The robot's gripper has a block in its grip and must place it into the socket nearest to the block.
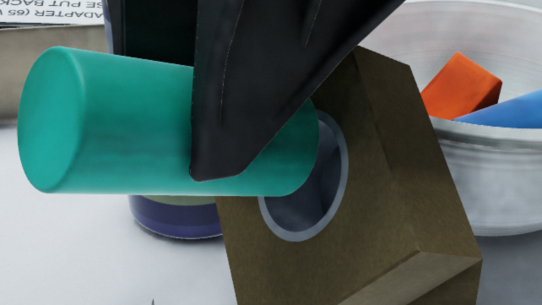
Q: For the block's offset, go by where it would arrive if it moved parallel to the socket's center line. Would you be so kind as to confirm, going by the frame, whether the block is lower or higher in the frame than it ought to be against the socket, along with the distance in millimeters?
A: Higher, 8.0 mm
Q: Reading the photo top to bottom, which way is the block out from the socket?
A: Toward the top
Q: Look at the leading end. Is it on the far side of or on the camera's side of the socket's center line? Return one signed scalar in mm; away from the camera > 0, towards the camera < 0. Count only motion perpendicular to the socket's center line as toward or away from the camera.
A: 1.2
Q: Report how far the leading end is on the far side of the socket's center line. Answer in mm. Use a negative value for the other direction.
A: 1.2
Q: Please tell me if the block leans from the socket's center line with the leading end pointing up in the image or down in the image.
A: Up
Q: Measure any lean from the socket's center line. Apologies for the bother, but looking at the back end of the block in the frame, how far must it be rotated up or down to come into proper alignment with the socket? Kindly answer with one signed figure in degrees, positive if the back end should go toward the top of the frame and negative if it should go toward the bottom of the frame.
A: +7°
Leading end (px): (282, 138)
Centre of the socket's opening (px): (300, 174)
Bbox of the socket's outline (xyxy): [263, 117, 341, 232]
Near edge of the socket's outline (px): (339, 183)
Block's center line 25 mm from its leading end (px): (198, 131)
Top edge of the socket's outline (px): (313, 117)
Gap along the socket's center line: 7.5 mm
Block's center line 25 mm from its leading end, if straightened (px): (200, 119)
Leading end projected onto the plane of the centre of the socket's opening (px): (304, 144)
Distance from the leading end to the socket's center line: 8.1 mm
